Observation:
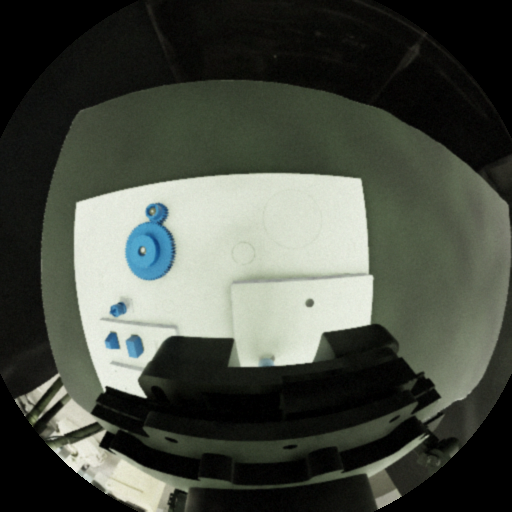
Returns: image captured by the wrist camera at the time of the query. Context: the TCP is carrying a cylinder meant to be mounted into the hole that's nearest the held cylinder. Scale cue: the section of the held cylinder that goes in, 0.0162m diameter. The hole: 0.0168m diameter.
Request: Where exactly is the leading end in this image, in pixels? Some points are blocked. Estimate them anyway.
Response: (266, 365)

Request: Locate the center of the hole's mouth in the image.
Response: (267, 359)

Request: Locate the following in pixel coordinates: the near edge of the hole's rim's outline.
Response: (266, 352)

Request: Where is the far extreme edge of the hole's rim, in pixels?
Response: (267, 365)

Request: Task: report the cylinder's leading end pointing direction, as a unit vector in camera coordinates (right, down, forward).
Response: [0.02, 0.26, 0.96]

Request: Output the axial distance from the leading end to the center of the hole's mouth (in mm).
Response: 14.4 mm

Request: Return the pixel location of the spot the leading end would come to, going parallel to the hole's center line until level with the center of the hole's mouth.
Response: (265, 358)

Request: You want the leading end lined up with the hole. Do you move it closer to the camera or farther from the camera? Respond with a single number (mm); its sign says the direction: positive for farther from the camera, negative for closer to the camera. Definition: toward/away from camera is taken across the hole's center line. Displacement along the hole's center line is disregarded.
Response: 1.8

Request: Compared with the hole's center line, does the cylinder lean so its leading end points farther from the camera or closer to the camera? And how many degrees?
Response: Unclear from this view: probably between 0° and 31° farther. A closer look or another angle would help.

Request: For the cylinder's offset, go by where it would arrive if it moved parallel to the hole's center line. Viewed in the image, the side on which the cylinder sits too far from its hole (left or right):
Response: Left
